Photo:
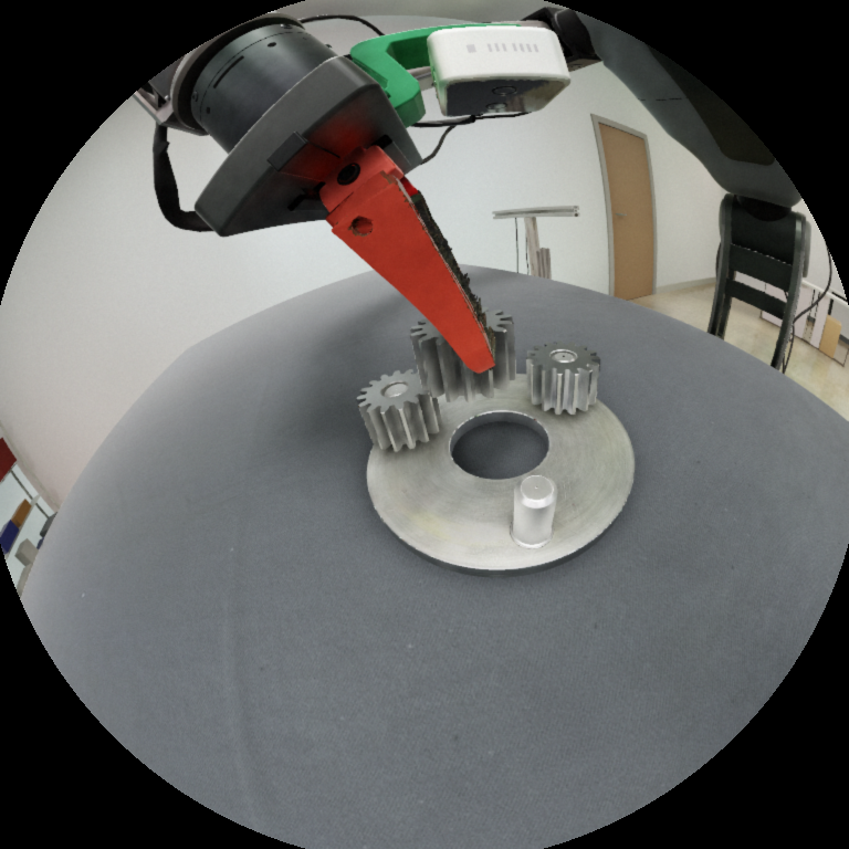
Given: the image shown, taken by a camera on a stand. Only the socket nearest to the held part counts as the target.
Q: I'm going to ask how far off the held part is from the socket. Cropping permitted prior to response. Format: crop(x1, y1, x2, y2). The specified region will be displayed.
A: crop(300, 310, 580, 590)
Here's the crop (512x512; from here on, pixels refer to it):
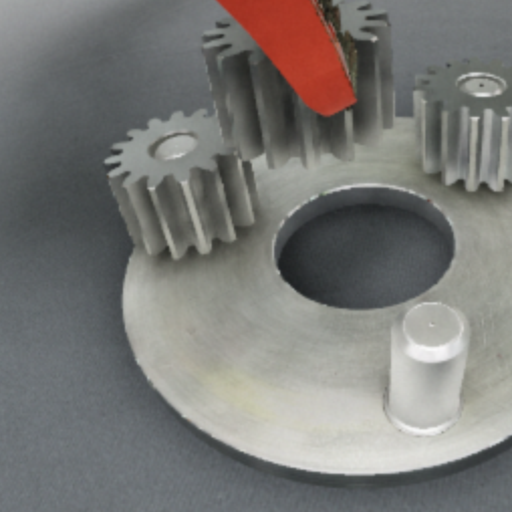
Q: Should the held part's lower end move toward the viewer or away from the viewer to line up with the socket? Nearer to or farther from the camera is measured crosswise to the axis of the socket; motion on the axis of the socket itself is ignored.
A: Toward
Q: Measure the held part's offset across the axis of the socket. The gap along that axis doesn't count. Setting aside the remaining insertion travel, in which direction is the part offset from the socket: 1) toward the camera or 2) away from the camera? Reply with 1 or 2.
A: 2
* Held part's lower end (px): (307, 121)
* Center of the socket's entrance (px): (364, 239)
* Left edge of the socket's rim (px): (273, 248)
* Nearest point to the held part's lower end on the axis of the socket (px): (355, 122)
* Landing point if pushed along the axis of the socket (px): (323, 235)
